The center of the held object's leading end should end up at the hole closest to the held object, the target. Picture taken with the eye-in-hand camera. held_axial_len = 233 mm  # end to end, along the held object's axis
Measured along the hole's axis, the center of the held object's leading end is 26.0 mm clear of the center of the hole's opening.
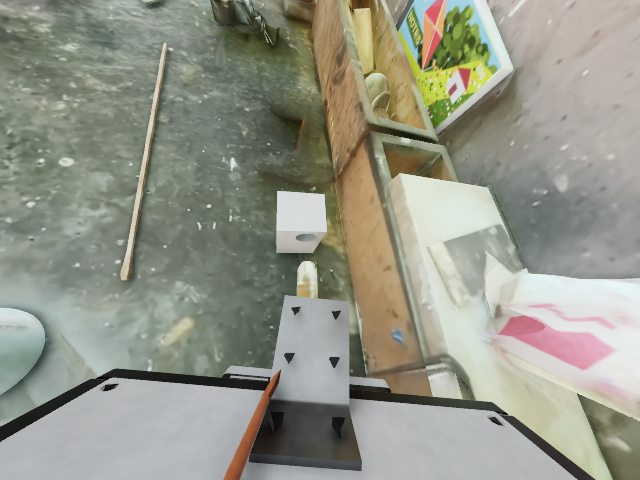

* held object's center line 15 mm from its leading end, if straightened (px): (307,278)
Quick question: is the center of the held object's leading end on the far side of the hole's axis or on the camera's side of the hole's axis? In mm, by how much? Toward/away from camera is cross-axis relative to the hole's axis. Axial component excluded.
Can't tell exactly from this view: probably between 9.0 mm to the camera's side and 4.0 mm to the far side. I'd look again from closer, or from another side.
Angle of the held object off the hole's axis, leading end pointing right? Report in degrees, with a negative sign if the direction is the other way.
+1.5
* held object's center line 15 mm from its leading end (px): (307,278)
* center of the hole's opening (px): (306,237)
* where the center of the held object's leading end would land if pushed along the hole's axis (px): (306,236)
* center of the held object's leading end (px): (307,262)
